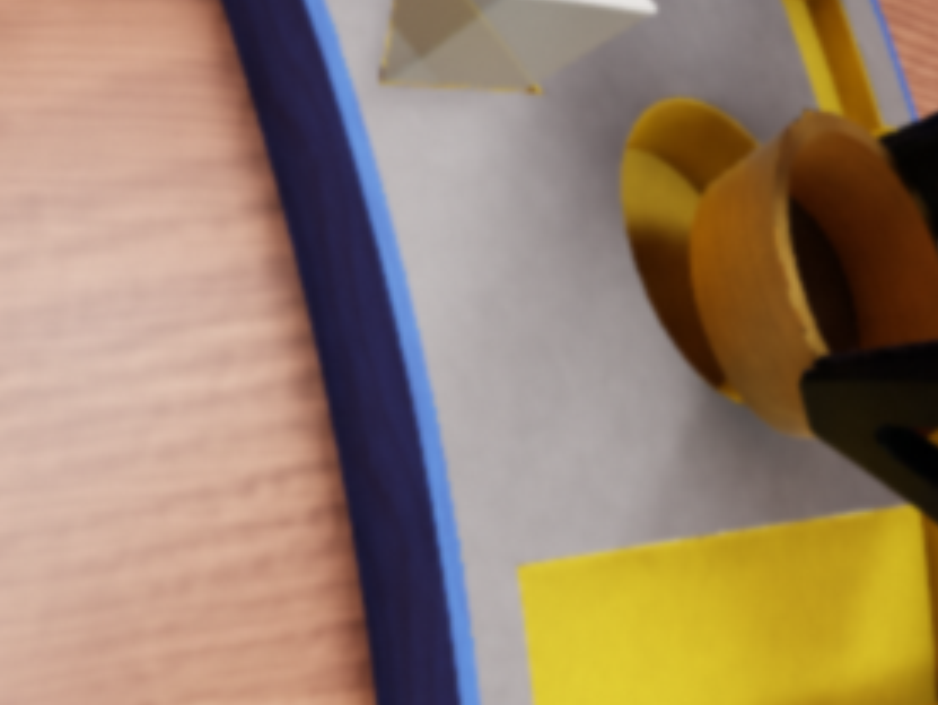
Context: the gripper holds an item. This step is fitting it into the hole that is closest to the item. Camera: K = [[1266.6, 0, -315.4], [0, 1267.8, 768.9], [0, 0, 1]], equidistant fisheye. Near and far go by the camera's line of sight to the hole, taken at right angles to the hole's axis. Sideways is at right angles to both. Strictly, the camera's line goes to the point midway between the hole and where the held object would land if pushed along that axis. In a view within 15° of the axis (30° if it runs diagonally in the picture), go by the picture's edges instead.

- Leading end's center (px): [776, 303]
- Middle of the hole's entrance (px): [732, 249]
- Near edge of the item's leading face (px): [701, 328]
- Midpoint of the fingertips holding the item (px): [845, 282]
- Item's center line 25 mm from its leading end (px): [871, 274]
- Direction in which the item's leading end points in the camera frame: [0.00, -0.08, 1.00]
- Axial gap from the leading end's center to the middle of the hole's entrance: 3 mm
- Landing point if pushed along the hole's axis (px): [765, 306]
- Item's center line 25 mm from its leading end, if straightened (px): [873, 277]
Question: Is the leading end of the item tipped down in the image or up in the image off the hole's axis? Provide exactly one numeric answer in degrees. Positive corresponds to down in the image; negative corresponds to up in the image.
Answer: 1
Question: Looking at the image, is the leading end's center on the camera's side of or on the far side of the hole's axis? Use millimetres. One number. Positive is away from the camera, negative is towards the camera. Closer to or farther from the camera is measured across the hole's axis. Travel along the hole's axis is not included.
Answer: 4
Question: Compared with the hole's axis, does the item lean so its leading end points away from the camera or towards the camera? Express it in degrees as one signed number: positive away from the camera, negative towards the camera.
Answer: 1
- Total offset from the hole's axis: 13 mm
